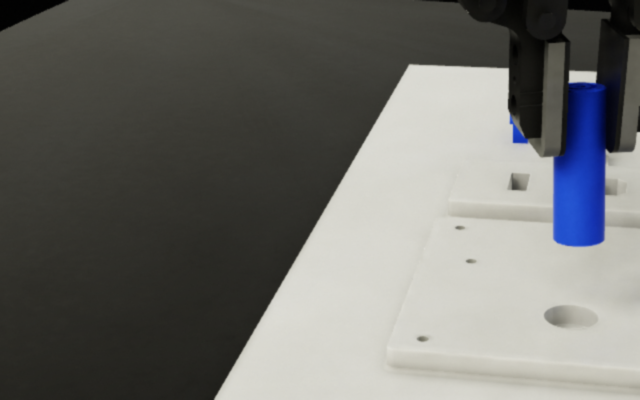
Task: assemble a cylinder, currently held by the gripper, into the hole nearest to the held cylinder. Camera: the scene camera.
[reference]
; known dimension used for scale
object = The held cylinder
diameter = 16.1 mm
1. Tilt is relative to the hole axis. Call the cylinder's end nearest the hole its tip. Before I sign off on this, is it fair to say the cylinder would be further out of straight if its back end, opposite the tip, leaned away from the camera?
Yes
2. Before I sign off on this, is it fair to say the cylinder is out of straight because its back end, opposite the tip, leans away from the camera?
Yes
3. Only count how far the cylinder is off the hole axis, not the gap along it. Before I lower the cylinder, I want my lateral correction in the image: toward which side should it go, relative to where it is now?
The left.
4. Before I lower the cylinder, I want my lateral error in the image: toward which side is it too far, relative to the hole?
The right.
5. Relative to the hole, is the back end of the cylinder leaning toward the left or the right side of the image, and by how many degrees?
Toward the left side, 2 degrees
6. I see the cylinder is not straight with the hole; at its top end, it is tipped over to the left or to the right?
It is tipped to the left.
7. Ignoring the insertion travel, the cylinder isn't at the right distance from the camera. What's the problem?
It's too far from the camera.
